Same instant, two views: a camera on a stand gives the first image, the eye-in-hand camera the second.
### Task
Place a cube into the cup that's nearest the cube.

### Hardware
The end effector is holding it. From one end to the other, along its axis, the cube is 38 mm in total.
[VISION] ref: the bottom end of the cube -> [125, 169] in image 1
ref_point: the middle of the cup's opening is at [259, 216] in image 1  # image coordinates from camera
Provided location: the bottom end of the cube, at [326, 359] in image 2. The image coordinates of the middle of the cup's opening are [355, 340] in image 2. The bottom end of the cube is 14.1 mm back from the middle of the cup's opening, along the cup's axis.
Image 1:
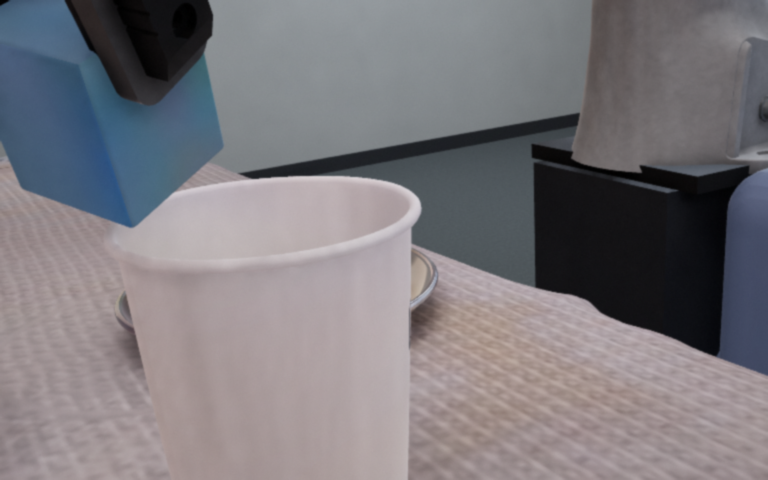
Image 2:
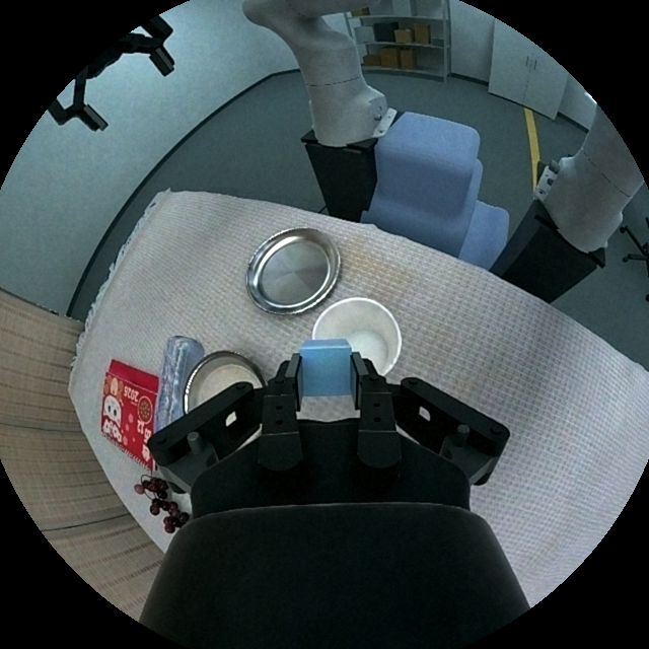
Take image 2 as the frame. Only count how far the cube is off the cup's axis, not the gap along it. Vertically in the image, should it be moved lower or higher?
Higher

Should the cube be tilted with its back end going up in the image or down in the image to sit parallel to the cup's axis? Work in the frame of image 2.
Up

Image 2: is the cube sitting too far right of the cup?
no

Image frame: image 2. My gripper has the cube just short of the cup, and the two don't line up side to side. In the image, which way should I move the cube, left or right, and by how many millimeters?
Right, 21.8 mm

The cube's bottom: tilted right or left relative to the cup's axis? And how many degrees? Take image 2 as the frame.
13 degrees left

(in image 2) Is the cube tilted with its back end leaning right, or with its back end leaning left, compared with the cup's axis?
Right
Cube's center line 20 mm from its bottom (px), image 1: [101, 91]
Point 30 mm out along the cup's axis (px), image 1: [244, 86]
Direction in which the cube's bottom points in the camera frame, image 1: [0.05, 0.75, 0.67]
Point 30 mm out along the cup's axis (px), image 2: [350, 330]
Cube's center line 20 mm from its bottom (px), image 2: [326, 365]
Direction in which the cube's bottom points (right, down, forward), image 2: [0.00, -0.08, 1.00]
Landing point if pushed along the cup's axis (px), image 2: [329, 362]
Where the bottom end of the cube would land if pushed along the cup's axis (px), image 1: [135, 229]
